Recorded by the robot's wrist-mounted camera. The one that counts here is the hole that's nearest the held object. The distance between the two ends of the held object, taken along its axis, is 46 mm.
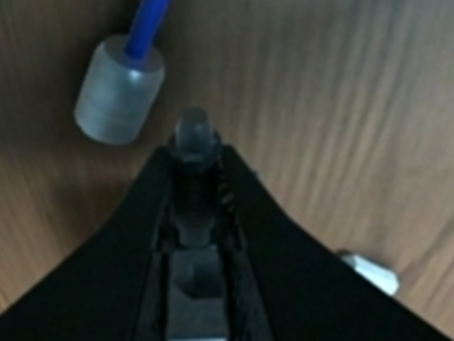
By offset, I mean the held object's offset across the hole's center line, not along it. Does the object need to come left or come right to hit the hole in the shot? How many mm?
Right, 3.1 mm
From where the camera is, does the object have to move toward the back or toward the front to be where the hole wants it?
front
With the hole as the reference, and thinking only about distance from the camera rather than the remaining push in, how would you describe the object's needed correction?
Closer to the camera
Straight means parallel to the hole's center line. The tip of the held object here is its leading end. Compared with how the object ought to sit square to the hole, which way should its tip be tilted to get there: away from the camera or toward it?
Toward it
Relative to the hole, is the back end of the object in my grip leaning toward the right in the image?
Yes
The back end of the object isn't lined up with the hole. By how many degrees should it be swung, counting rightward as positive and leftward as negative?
-4°
